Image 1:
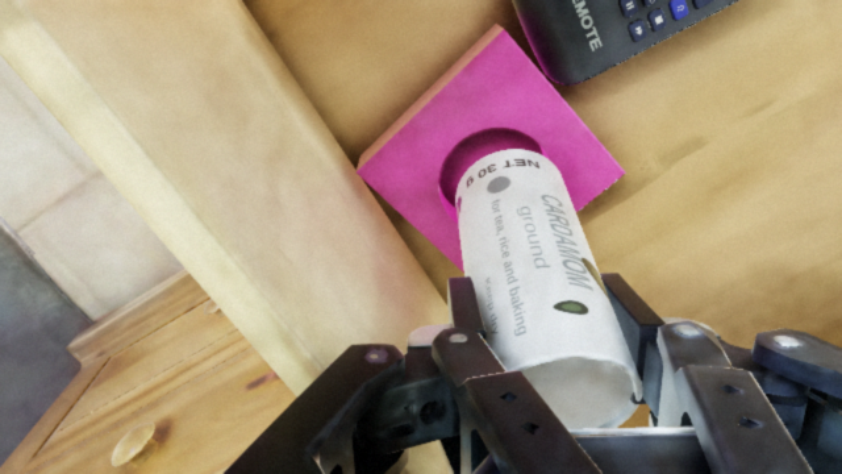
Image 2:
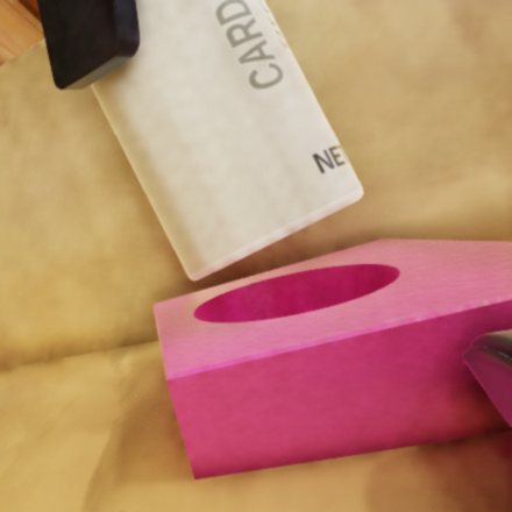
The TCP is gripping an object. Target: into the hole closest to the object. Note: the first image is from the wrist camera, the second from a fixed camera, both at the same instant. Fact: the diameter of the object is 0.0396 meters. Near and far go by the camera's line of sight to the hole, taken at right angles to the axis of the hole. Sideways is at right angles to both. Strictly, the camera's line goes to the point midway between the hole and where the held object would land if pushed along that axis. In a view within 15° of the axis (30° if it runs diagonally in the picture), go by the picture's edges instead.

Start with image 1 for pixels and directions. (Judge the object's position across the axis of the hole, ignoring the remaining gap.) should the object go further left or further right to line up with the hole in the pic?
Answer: further left
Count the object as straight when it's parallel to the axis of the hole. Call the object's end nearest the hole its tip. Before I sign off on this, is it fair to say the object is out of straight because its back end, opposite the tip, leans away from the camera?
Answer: Yes
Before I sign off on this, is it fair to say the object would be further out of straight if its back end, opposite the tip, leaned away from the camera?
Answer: Yes
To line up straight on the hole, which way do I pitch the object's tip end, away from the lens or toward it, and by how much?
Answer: Away from the lens, 14°
